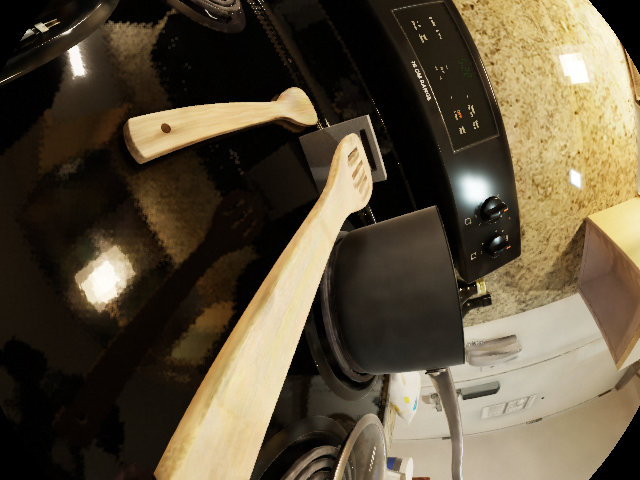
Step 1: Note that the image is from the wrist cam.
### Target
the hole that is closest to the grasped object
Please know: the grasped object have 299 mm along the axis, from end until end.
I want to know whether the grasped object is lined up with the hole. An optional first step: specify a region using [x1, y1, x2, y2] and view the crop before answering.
[280, 80, 420, 220]
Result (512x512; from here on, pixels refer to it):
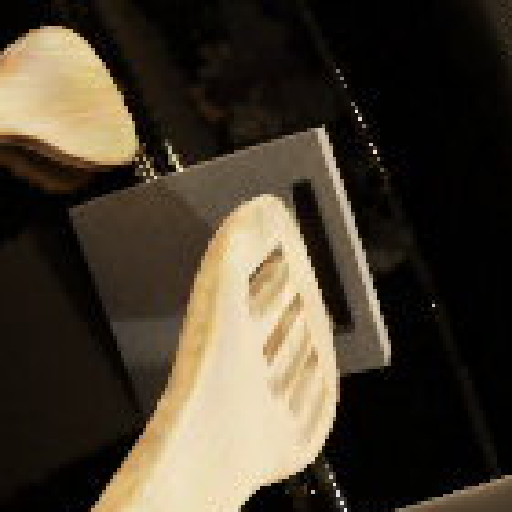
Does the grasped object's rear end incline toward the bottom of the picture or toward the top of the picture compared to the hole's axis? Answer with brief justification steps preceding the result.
Leading end at [305, 279]
50 mm back along its center line: [277, 337]
If it were straight, that would be at [278, 320]
The difference has a component of 16.8 px toward the bottom of the picture
At about 4.38 px/mm, that's 16.8 / 4.38 = 3.8 mm
Its rear end leans asin(3.8 / 50) = 4° that way, so its leading end points toward the top of the picture
Answer: down
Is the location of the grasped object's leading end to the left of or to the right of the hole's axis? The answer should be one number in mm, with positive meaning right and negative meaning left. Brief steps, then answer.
Leading end at [305, 279], hole at [317, 259]
Gap along the axis ≈ 19.5 mm
Pushed straight in, it lands at [313, 267]
Its miss has a component of 3.5 px left
Scale that way ≈ 3.45 px/mm
Offset = 3.5 / 3.45 = 1.0 mm
Answer: -1.0
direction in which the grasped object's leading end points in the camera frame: [0.28, -0.55, 0.78]
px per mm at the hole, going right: 3.5
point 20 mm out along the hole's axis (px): [309, 271]
